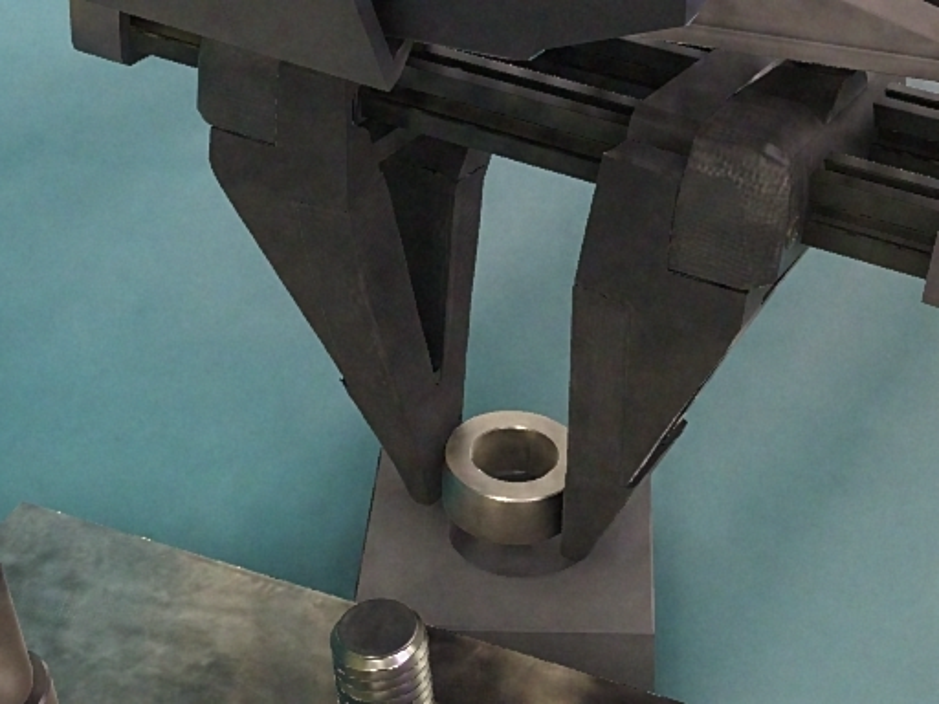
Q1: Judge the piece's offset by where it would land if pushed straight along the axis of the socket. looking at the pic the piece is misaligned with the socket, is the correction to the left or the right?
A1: to the right
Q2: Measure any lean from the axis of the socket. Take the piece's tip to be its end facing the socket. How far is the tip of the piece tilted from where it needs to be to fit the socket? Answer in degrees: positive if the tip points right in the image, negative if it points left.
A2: -5°
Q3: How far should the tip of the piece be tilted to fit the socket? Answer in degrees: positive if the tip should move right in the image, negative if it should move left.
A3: +5°
